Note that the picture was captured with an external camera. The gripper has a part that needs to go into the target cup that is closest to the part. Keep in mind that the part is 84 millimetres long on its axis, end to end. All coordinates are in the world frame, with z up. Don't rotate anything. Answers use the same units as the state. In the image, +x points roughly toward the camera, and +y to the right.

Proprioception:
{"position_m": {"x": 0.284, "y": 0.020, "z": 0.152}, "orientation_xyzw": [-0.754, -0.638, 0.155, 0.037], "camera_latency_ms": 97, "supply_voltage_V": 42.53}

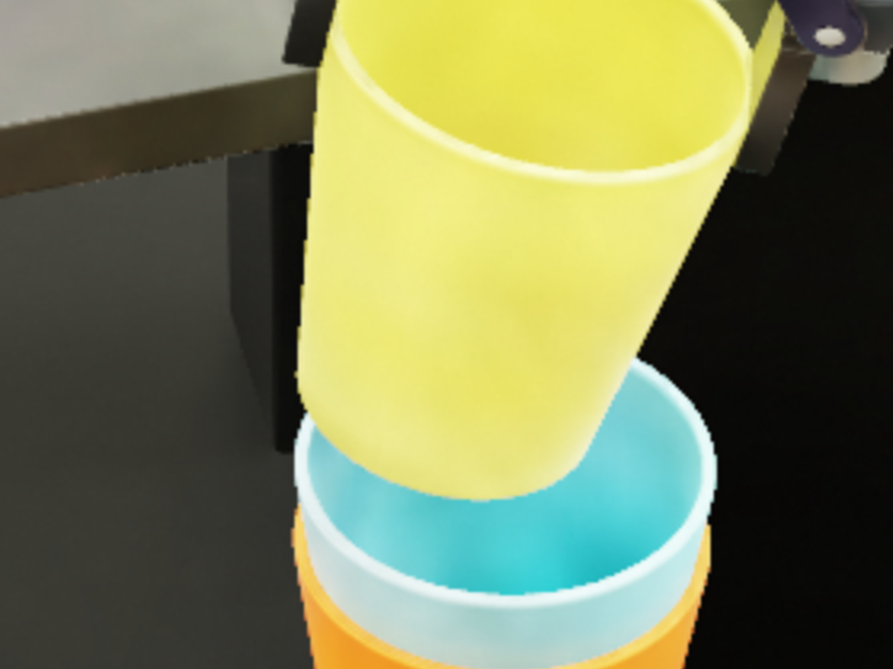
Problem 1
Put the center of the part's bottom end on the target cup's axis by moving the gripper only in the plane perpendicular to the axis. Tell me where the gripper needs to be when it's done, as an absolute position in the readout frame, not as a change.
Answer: {"x": 0.283, "y": 0.032, "z": 0.152}
